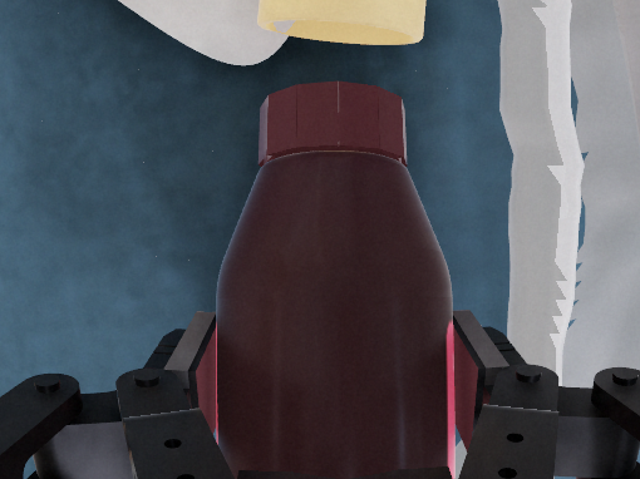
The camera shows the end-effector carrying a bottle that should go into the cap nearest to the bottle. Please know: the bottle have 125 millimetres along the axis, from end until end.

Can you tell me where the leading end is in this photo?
(332, 108)
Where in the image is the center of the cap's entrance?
(339, 33)
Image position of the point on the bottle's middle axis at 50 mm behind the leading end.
(334, 306)
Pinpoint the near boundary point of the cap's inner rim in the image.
(340, 22)
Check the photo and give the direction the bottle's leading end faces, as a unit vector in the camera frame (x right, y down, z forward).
[-0.01, -0.96, 0.29]
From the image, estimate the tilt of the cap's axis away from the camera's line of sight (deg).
82 degrees
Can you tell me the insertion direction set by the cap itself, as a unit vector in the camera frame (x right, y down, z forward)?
[0.09, -0.99, -0.04]
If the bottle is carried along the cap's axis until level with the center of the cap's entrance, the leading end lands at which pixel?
(340, 32)
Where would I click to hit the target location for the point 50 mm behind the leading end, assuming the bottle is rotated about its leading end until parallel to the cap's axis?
(316, 296)
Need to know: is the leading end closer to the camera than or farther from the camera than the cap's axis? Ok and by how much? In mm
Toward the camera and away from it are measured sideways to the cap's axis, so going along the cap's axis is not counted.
Can't tell exactly from this view: probably between 2.0 mm closer and 9.0 mm farther. I'd look again from closer, or from another side.
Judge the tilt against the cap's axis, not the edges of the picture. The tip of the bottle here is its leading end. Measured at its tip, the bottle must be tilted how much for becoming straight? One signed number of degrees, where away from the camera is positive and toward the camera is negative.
-20°
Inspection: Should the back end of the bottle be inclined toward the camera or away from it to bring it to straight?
The back end should be inclined 20° away from the camera.
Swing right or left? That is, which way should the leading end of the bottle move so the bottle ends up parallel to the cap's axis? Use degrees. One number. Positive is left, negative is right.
-5
